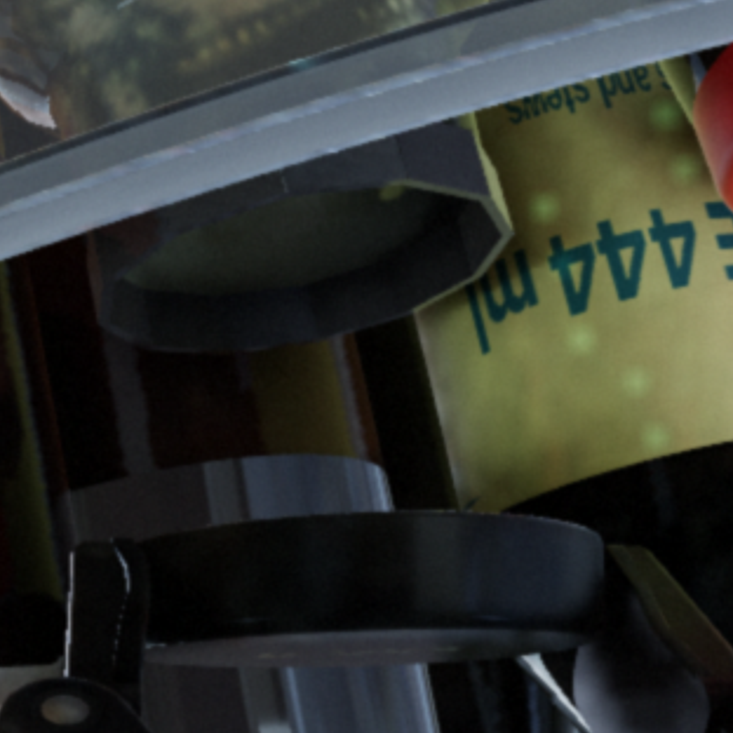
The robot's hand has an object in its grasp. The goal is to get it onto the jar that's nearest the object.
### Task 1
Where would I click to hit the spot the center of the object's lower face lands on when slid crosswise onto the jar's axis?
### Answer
[361, 544]
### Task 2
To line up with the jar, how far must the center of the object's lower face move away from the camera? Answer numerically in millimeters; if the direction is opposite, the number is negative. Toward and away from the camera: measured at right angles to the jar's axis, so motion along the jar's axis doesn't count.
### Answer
-5.4
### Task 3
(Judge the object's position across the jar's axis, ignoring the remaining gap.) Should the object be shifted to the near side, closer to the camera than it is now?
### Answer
Yes
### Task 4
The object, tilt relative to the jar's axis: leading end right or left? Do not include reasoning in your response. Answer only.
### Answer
right
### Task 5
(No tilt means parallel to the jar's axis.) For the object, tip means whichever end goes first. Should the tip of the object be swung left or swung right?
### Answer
It should be swung left.
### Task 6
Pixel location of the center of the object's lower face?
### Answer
[359, 552]
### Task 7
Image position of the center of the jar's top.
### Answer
[305, 279]
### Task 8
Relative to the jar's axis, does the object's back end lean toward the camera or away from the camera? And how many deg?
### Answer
away, 1 degree
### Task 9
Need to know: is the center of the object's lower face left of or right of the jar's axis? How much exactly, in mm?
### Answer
left, 0.4 mm
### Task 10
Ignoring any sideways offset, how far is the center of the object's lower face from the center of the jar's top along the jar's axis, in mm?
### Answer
33.5 mm
